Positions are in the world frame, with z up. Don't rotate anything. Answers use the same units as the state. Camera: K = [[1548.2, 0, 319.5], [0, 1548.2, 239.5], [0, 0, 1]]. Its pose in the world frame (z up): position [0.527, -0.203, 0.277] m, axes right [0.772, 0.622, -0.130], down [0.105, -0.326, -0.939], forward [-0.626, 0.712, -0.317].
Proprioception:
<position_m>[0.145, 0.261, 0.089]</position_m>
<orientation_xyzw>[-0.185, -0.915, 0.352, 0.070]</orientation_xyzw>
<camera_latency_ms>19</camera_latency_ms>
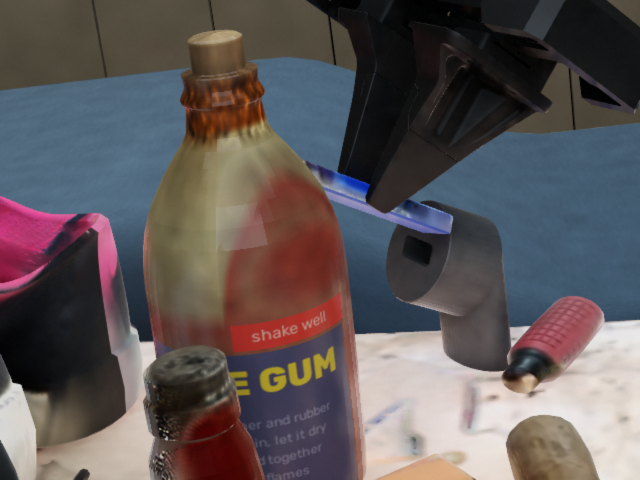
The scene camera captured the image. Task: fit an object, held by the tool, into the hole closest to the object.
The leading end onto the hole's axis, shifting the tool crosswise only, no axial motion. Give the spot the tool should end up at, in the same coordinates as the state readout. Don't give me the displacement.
[0.131, 0.259, 0.077]
